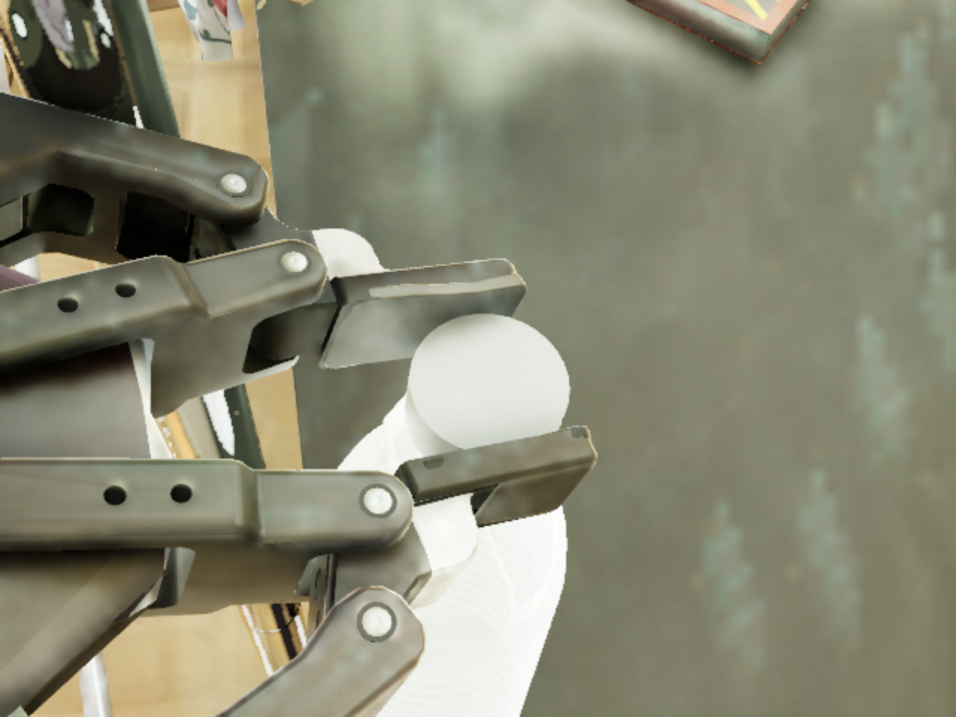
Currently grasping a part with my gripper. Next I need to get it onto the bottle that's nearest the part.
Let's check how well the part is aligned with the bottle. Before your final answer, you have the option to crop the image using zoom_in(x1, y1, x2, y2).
zoom_in(290, 260, 630, 600)
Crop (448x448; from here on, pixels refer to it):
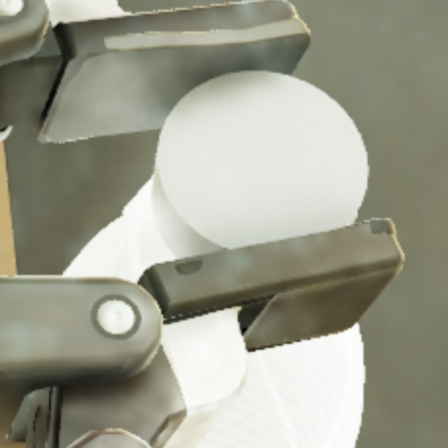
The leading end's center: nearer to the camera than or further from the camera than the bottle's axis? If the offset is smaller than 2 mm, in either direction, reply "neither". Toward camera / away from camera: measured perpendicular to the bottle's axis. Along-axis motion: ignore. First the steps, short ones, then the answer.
Leading end at (252, 200), bottle at (205, 228)
Gap along the axis ≈ 2.4 mm
Pushed straight on, it lands at (251, 208)
Its miss has a component of 24.4 px further from the camera
Scale that way ≈ 6.07 px/mm
Offset = 24.4 / 6.07 = 4.0 mm
Final answer: further
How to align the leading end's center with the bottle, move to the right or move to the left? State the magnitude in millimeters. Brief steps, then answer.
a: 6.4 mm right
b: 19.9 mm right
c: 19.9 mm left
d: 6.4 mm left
Leading end at (252, 200), bottle at (205, 228)
Gap along the axis ≈ 2.4 mm
Pushed straight on, it lands at (251, 208)
Its miss has a component of 44.0 px to the right
Scale that way ≈ 6.83 px/mm
Offset = 44.0 / 6.83 = 6.4 mm
Final answer: d
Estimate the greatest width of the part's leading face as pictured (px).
202
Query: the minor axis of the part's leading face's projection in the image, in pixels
177
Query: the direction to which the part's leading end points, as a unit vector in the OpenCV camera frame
[-0.13, 0.51, 0.85]
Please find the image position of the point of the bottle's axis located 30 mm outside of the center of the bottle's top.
(211, 122)
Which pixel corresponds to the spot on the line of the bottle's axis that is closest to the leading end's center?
(206, 221)
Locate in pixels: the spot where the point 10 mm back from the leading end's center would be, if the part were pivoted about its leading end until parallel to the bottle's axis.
(256, 166)
